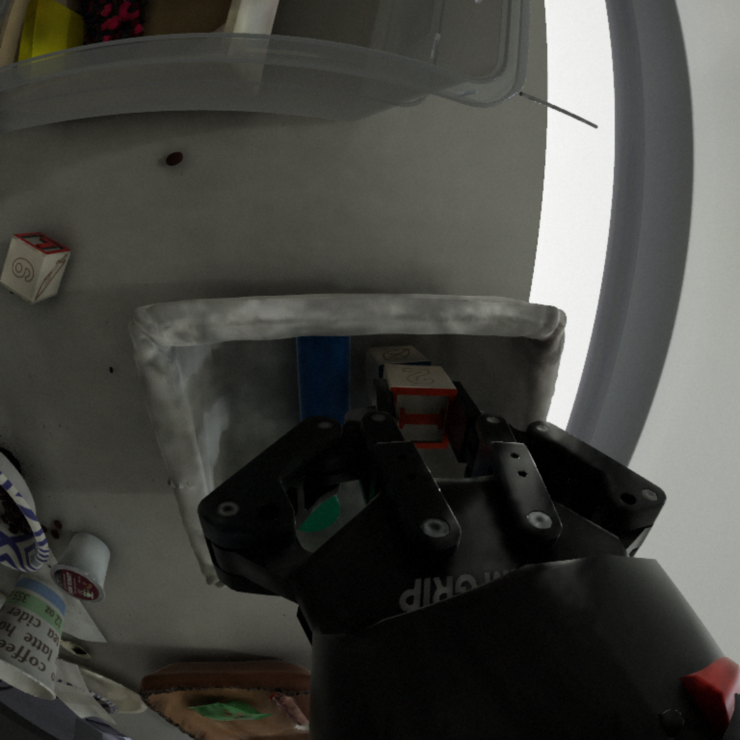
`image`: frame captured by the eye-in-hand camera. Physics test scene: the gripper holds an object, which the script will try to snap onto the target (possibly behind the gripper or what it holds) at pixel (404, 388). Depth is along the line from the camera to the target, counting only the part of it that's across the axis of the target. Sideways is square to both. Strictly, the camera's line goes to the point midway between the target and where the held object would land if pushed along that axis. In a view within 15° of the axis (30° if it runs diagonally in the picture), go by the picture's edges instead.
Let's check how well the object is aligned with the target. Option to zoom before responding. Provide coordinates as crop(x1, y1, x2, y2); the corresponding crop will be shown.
crop(330, 310, 470, 450)
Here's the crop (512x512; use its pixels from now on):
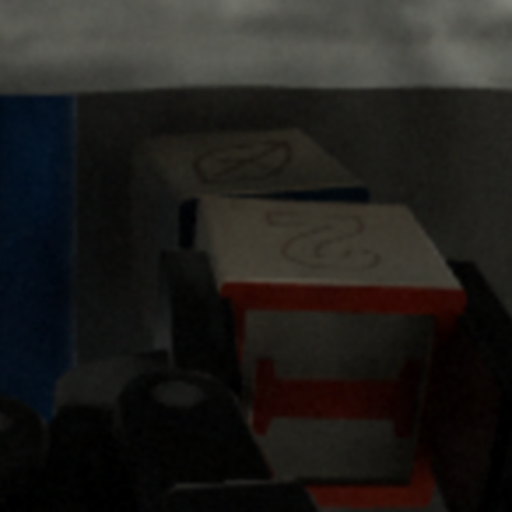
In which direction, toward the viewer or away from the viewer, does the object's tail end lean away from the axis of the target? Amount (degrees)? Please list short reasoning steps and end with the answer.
If it were straight, the object would be seen about 32° from end-on
It's seen about 25° from end-on
Its tail end leans 32 - 25 = 7° toward the viewer, so its leading end points away from the viewer
Answer: 7 degrees toward
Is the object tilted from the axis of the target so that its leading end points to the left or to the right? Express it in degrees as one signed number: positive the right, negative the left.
9
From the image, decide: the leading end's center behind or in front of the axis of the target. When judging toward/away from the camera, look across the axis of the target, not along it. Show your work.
Leading end at (294, 302), target at (274, 285)
Gap along the axis ≈ 14.1 mm
Pushed straight on, it lands at (261, 263)
Its miss has a component of 25.0 px toward the viewer
Scale that way ≈ 5.82 px/mm
Offset = 25.0 / 5.82 = 4.3 mm
Answer: in front
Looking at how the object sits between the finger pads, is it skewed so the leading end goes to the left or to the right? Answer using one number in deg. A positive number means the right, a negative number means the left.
0
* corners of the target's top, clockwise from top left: (179, 200), (372, 184), (359, 362), (176, 385)
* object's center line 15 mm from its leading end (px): (311, 349)
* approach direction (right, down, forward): [-0.25, -0.35, 0.90]
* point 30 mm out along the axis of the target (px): (349, 377)
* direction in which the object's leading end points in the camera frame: [-0.04, -0.35, 0.94]
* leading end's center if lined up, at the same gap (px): (307, 325)
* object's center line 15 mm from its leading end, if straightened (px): (334, 349)
